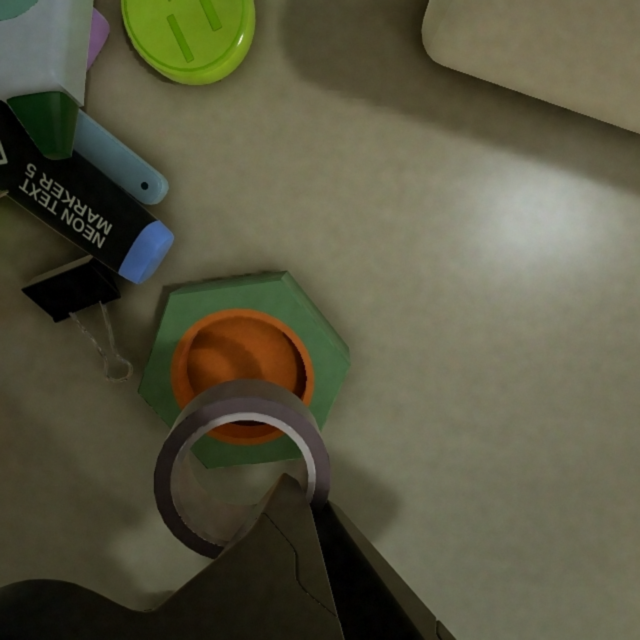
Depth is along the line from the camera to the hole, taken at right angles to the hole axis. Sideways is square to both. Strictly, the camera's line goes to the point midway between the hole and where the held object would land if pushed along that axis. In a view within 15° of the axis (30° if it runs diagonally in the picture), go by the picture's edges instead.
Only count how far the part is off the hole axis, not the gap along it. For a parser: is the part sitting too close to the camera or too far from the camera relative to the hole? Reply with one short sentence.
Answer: It is too far from the camera.

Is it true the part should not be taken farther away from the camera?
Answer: Yes

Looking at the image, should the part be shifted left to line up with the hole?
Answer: Yes

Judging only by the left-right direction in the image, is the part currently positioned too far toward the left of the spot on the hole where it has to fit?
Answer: No

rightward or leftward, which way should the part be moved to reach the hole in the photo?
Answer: leftward

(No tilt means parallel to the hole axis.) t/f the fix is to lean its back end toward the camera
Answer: false

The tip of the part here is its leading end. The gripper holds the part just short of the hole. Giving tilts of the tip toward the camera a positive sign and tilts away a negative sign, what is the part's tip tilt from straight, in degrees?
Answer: -9°

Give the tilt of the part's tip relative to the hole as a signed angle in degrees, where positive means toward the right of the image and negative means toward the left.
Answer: -6°
